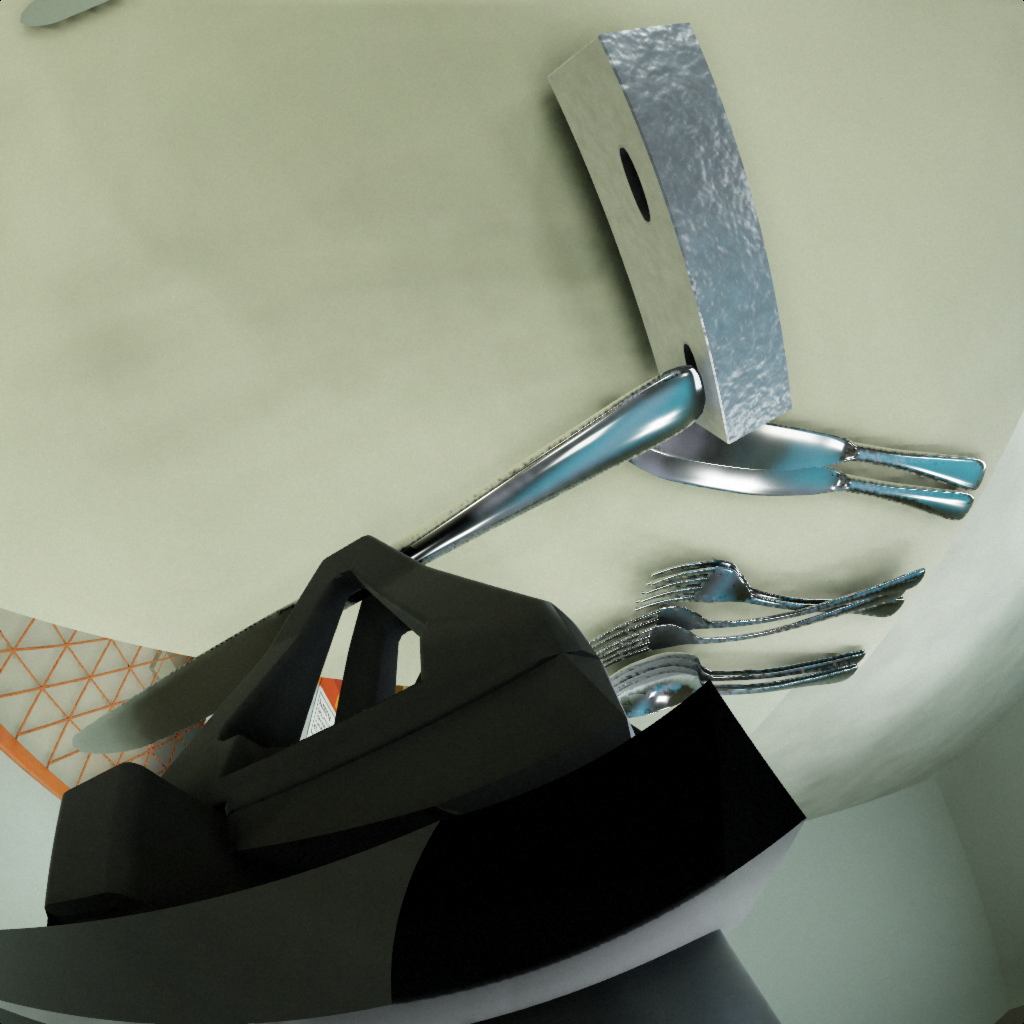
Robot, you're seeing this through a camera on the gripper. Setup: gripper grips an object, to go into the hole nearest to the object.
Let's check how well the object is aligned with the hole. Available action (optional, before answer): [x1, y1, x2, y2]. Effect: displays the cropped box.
[480, 270, 770, 560]
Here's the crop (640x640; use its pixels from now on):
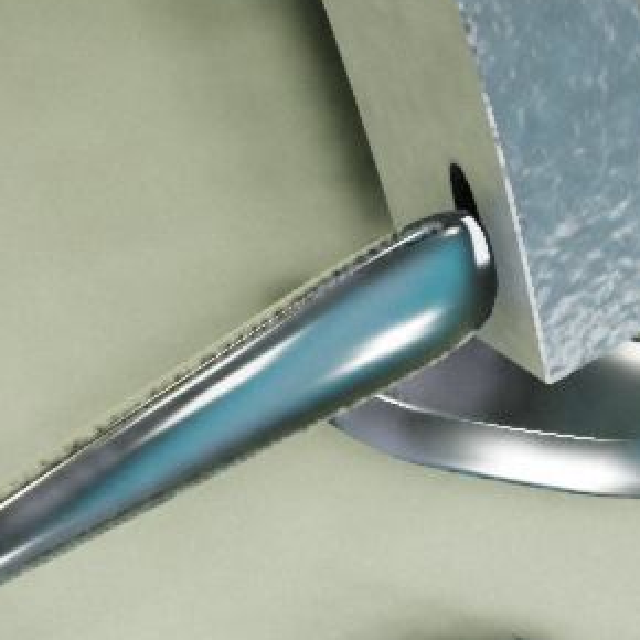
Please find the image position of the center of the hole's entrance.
(472, 233)
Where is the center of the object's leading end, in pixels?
(490, 257)
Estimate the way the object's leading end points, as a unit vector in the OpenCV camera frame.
[0.86, -0.50, 0.09]
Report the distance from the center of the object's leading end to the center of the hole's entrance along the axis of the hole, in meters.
0.0001 m
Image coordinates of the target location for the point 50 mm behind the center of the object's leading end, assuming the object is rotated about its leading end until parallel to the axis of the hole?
(135, 440)
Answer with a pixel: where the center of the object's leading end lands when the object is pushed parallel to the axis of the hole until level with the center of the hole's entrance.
(491, 256)
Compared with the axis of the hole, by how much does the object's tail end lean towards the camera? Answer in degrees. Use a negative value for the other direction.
5.3
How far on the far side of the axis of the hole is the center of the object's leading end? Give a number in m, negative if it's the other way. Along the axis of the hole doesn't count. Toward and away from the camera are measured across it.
-0.0017
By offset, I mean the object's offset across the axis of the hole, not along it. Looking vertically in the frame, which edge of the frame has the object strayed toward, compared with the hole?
The bottom edge
